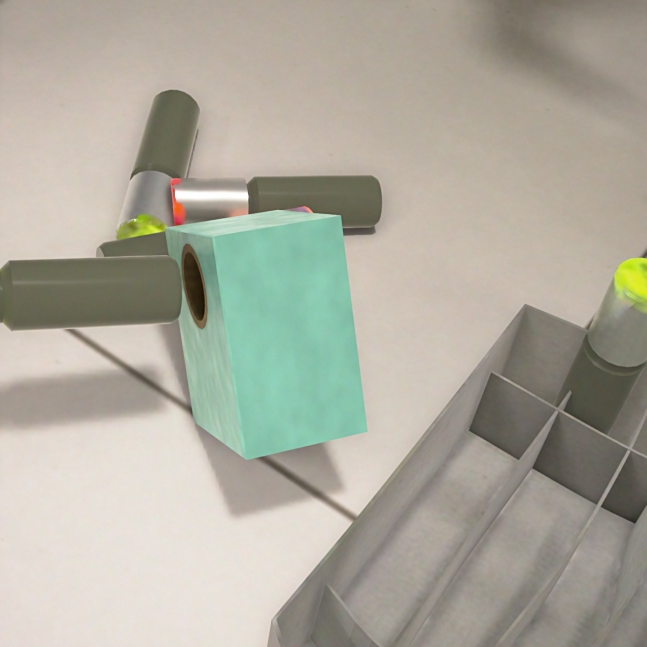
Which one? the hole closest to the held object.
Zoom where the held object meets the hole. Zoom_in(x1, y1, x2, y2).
zoom_in(0, 170, 300, 470)
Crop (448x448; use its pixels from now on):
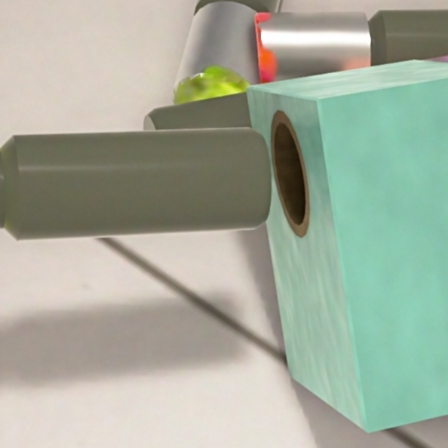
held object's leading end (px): (261, 177)
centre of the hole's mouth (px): (289, 174)
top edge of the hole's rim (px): (280, 122)
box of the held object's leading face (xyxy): [250, 128, 272, 226]
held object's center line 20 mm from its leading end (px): (158, 182)
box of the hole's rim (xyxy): [274, 122, 305, 225]
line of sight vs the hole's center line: 76°
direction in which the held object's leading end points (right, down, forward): [0.94, -0.05, 0.34]
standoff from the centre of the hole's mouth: 5.8 mm
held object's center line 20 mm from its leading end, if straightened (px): (160, 195)
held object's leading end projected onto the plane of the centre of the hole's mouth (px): (289, 172)

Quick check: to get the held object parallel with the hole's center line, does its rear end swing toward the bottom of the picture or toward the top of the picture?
down

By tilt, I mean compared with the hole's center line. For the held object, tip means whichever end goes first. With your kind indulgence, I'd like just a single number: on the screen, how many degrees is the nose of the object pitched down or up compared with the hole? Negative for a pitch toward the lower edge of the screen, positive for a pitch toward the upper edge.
-7°

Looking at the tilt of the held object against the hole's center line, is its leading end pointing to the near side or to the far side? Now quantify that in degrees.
0°

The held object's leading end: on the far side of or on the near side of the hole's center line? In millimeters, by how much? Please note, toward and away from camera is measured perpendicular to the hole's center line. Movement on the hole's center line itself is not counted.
0.2 mm to the near side
